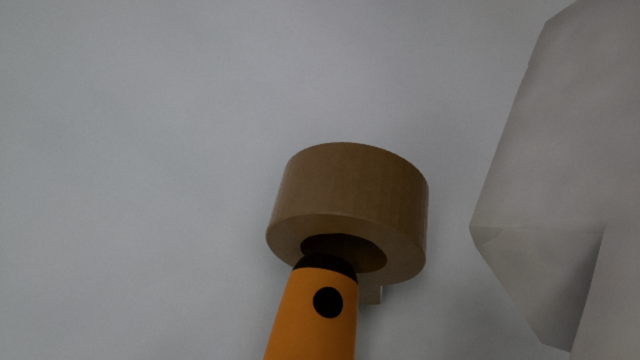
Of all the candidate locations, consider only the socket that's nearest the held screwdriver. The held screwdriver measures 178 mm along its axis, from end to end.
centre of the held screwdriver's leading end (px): (327, 263)
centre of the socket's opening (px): (343, 254)
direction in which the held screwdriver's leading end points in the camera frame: [0.19, -0.81, 0.55]
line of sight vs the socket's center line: 66°
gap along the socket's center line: 1 mm
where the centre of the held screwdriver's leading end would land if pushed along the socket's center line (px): (328, 259)
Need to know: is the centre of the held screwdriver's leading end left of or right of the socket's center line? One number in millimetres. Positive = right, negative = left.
-4
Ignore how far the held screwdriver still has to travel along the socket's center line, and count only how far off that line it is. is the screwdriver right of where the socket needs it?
no
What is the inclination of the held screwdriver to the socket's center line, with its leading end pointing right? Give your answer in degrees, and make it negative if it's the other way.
0
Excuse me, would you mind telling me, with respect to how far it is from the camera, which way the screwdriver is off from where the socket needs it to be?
Too far from the camera
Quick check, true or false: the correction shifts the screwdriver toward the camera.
True
